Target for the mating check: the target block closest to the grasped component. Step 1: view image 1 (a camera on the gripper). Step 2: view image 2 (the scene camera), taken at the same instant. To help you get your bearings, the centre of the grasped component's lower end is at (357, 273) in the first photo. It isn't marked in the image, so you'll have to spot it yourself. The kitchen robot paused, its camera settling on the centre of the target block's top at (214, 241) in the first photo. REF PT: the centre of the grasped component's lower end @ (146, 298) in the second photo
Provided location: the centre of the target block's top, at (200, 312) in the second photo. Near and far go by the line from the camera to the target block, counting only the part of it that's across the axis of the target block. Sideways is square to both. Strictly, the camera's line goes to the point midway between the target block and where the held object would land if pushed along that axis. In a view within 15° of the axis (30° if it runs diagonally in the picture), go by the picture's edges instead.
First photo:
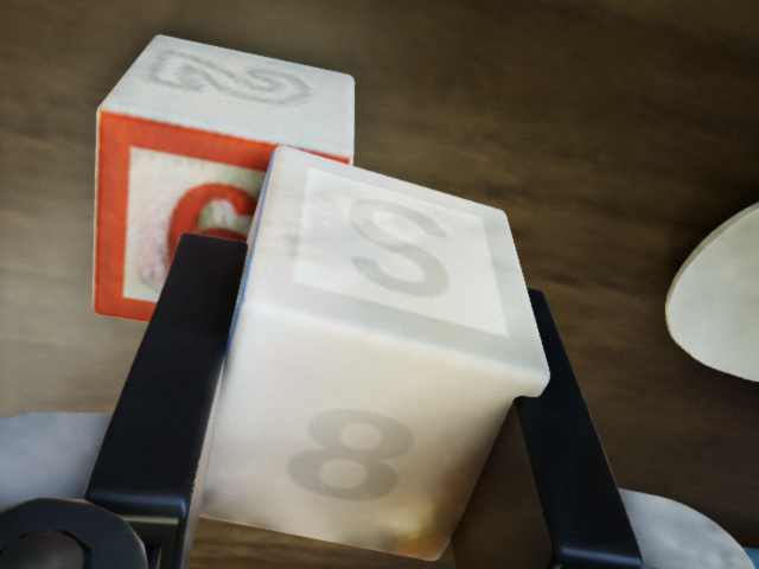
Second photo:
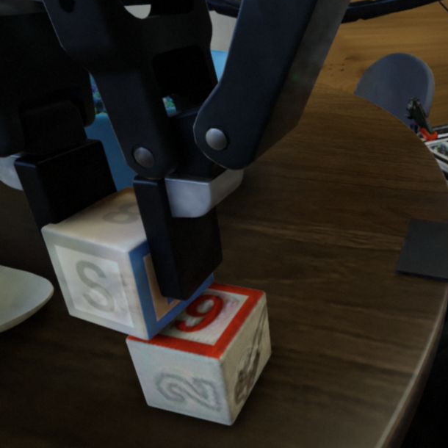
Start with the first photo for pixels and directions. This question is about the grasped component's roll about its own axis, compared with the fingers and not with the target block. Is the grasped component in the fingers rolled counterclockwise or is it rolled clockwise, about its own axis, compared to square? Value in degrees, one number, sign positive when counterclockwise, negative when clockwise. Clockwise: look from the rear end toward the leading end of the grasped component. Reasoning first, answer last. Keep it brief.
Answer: Across its leading end, its midline runs from (245, 242) to (462, 301)
Square in the fingers, that would run from (243, 253) to (466, 292)
So it's rolled about 6° clockwise
=> -6
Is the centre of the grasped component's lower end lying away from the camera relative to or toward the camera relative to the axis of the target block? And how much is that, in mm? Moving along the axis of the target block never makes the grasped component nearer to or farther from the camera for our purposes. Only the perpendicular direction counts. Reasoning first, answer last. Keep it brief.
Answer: The first photo: leading end at (357, 273), target block at (214, 241)
The second photo: leading end at (146, 298), target block at (200, 312)
Let g be the gap along the axis, d the offset away from the first photo's camera, and s the offset to the right in the first photo
s ≈ 18.0 mm
In the first photo it looks -1.0 mm out along the axis: 0.53 g + 0.84 d - 0.15 s = -1.0
In the second photo it looks 8.6 mm out along the axis: 0.76 g + 0.52 d + 0.39 s = 8.6
Solving: g = 1.2 mm, d = 1.3 mm
=> 1.3 mm away
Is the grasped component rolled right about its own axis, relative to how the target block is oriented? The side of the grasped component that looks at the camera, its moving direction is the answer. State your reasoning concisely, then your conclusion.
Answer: Across its leading end, its midline runs from (245, 242) to (462, 301)
Matched to the target block, that would run from (243, 253) to (466, 291)
So it's rolled about 6° right
=> Yes
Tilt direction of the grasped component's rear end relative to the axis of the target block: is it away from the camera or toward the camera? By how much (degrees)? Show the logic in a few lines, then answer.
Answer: If it were straight, the grasped component would be seen about 33° from end-on
It's seen about 34° from end-on
Its rear end leans 34 - 33 = 1° away from the camera, so its leading end points toward the camera
=> 1 deg away
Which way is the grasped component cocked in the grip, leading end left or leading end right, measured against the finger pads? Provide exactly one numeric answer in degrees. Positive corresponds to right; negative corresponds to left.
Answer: 0
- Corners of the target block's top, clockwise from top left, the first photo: (93, 104), (356, 154), (312, 352), (88, 318)
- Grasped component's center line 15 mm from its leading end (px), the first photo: (357, 349)
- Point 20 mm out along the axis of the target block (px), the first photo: (187, 340)
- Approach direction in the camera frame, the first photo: [-0.03, -0.55, 0.83]
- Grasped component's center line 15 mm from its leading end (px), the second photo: (136, 258)
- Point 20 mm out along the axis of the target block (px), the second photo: (188, 259)
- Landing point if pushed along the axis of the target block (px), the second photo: (147, 301)
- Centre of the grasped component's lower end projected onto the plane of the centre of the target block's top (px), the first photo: (357, 266)
